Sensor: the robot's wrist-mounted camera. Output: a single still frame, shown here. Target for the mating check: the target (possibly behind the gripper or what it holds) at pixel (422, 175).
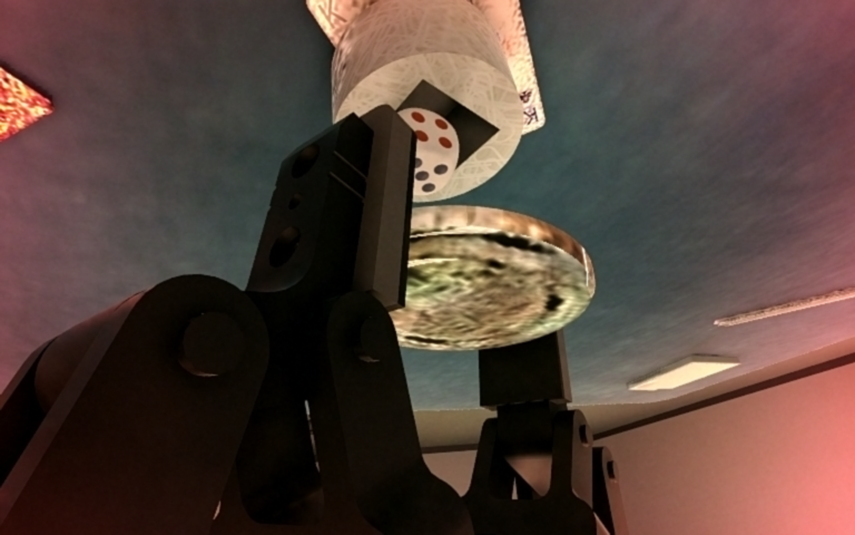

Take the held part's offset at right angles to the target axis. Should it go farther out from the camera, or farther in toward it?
Farther out from the camera, 3.5 mm.
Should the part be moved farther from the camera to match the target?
Yes
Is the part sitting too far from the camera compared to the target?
No
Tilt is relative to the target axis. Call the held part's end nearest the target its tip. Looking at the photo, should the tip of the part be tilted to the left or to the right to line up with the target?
To the left.
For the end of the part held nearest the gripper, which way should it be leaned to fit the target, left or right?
right
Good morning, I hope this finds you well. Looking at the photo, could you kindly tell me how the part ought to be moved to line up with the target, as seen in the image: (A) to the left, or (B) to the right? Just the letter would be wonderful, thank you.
A
